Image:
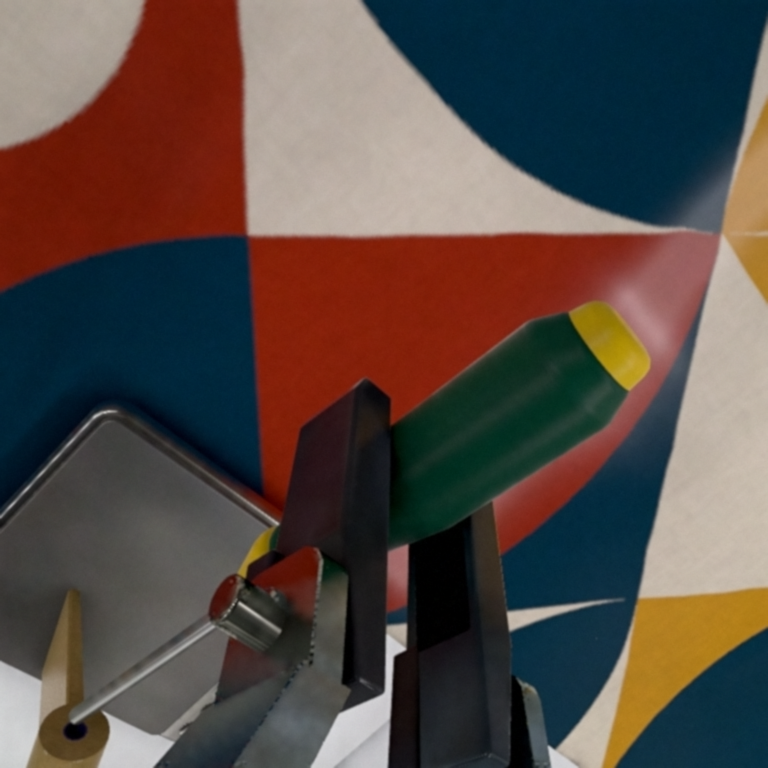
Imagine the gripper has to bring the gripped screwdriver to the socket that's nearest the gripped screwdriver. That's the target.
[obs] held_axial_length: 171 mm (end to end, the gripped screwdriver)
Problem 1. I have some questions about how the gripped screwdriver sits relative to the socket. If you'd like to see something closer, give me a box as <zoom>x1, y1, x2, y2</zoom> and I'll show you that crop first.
<zoom>0, 598, 170, 768</zoom>
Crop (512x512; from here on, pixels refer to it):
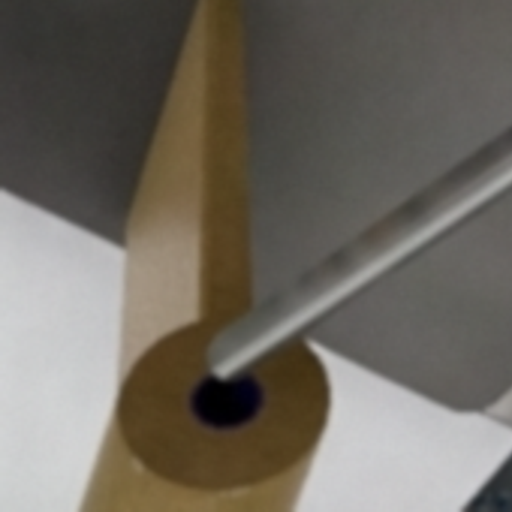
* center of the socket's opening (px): (227, 399)
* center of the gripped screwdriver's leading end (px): (226, 358)
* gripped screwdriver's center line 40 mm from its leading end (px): (485, 178)
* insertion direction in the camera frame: [-0.39, 0.87, 0.29]
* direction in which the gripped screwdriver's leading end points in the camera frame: [-0.72, 0.57, 0.40]
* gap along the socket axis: 6.1 mm
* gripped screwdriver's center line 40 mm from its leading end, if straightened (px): (349, 11)
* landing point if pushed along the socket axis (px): (209, 407)
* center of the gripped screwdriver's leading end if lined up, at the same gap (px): (244, 350)
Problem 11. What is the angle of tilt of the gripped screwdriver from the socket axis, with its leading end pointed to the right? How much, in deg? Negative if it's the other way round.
-21
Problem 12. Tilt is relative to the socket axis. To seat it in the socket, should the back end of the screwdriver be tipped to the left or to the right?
left
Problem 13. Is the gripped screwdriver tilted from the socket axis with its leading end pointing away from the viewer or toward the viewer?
away
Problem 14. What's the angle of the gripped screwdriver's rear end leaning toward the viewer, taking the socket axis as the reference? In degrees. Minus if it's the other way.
16
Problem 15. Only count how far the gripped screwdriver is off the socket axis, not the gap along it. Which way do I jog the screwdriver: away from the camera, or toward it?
away
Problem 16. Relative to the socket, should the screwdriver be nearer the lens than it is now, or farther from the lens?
Farther
